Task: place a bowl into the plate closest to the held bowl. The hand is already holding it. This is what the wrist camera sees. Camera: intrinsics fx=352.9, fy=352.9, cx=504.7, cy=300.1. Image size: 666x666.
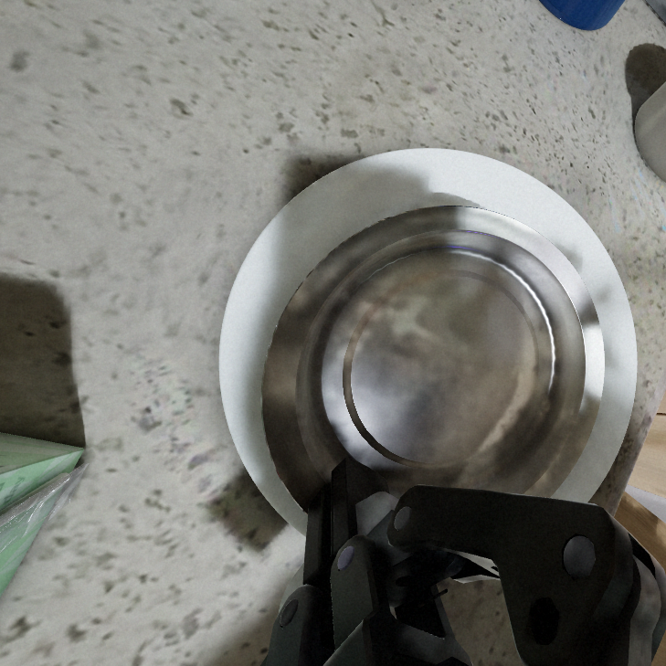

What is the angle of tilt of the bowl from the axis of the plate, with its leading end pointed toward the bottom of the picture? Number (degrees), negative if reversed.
-12
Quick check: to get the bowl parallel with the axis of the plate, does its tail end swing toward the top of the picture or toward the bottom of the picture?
up
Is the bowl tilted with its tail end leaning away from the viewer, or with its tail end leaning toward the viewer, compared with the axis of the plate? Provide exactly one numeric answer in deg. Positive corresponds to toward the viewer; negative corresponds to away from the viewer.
0
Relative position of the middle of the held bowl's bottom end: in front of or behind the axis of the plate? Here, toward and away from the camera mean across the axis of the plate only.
in front
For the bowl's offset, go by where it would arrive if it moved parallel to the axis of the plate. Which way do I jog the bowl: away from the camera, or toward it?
away
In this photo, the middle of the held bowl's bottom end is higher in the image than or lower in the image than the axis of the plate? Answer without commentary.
lower
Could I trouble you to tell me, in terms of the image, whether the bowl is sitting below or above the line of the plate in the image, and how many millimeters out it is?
Below, 12 mm
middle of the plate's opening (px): [483, 335]
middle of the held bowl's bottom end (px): [452, 367]
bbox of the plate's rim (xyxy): [259, 161, 630, 554]
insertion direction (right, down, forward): [-0.40, 0.21, 0.89]
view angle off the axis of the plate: 21°
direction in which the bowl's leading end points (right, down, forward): [-0.45, 0.00, 0.89]
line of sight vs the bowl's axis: 21°
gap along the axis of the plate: 16 mm
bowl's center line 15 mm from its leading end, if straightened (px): [462, 366]
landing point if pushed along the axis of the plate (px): [444, 369]
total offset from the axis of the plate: 27 mm
